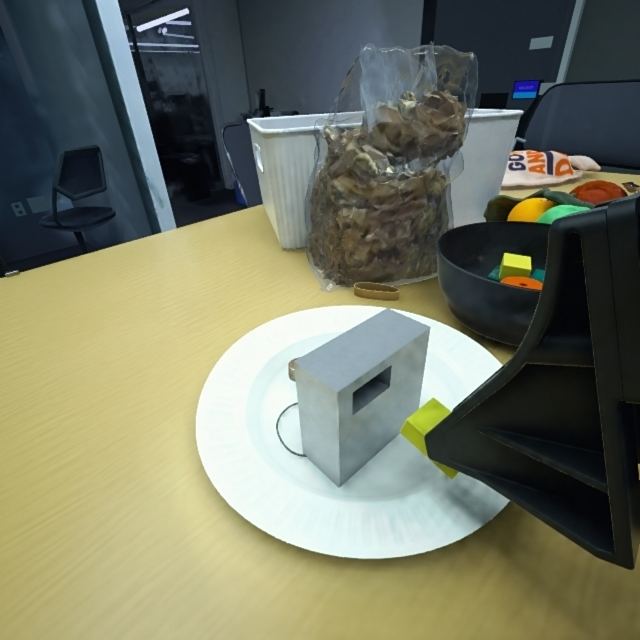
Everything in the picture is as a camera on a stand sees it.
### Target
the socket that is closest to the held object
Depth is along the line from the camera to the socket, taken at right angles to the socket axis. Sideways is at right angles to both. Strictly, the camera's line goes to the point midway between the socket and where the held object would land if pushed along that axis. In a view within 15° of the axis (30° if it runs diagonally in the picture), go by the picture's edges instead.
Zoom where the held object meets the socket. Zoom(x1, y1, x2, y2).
zoom(330, 320, 480, 470)
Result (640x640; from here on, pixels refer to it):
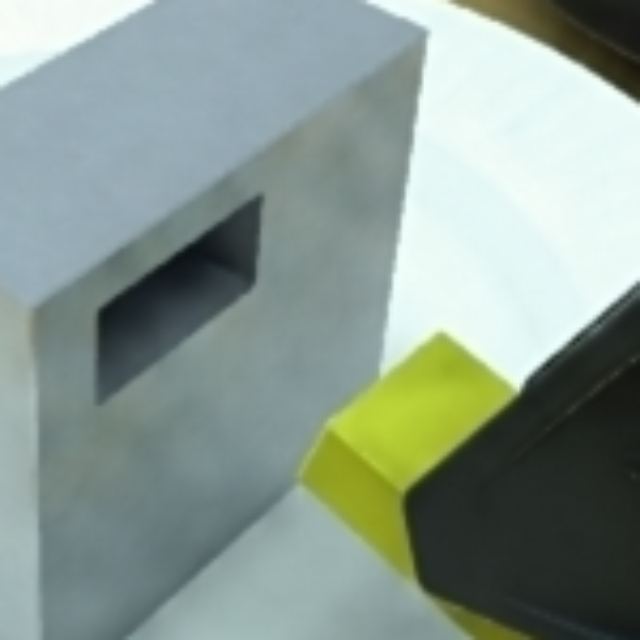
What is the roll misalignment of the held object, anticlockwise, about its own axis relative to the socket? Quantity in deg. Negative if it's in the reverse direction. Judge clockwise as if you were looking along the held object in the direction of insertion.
-7
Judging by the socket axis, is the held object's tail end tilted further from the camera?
Yes
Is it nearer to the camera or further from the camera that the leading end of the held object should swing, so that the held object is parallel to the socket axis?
Further
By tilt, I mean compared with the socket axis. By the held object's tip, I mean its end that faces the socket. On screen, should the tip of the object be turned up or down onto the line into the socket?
down
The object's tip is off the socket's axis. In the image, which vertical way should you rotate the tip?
Down
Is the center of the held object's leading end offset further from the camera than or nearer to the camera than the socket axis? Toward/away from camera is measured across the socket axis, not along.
Further
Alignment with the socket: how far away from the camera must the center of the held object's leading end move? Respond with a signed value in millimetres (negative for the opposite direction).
-10.3
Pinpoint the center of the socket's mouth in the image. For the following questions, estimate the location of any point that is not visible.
[181, 297]
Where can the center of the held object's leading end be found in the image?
[369, 400]
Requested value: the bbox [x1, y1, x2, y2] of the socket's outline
[95, 190, 263, 409]
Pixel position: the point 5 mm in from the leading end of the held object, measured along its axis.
[402, 428]
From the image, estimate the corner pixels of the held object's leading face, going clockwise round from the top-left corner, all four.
[326, 421], [442, 324], [406, 381], [292, 479]
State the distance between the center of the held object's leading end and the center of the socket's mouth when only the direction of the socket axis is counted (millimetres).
23.6 mm
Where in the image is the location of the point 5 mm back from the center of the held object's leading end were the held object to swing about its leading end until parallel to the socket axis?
[404, 422]
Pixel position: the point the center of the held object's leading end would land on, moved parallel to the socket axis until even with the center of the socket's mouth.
[219, 305]
